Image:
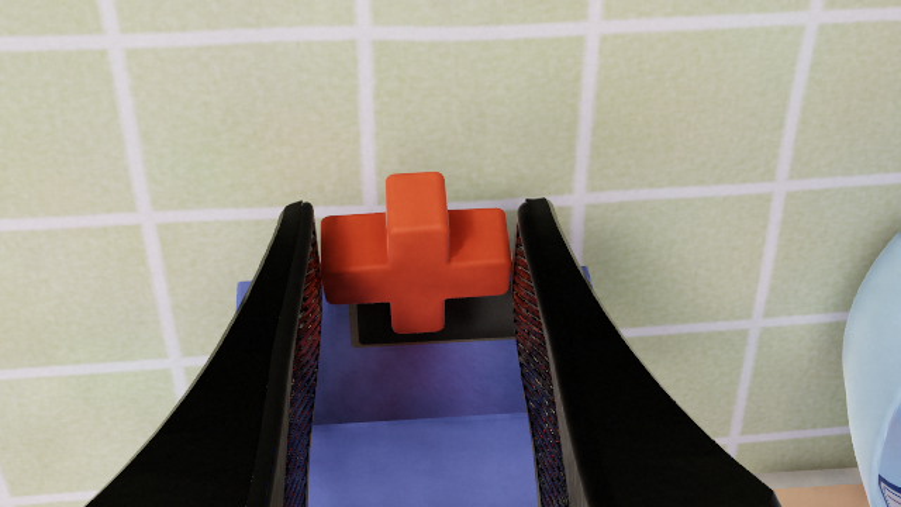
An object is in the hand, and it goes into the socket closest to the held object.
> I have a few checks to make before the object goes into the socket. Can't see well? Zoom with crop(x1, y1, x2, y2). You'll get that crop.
crop(140, 0, 610, 470)
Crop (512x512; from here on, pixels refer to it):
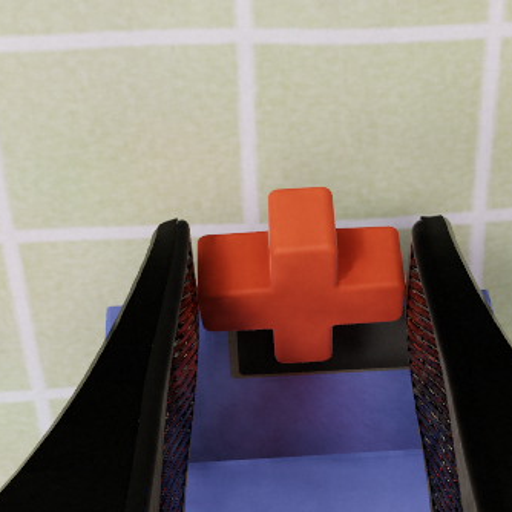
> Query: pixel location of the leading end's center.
(301, 334)
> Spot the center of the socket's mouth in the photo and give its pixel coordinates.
(333, 340)
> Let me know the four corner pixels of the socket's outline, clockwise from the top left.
(235, 317), (421, 308), (432, 365), (239, 375)
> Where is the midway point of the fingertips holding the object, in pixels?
(300, 270)
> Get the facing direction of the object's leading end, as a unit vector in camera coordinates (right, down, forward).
[-0.03, 0.57, 0.82]
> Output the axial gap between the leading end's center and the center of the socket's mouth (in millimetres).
1.4 mm
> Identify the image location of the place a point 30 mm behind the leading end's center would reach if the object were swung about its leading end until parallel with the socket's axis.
(306, 208)
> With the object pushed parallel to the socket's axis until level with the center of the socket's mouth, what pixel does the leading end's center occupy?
(301, 339)
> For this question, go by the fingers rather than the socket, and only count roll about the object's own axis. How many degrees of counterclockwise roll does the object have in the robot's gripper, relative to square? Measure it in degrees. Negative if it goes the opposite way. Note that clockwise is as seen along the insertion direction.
2
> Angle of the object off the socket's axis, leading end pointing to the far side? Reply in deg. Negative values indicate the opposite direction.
8
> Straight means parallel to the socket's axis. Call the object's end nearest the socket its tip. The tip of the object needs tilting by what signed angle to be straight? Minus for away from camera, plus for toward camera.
+8°
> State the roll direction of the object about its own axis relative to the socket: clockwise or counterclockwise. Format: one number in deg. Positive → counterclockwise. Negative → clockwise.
-1
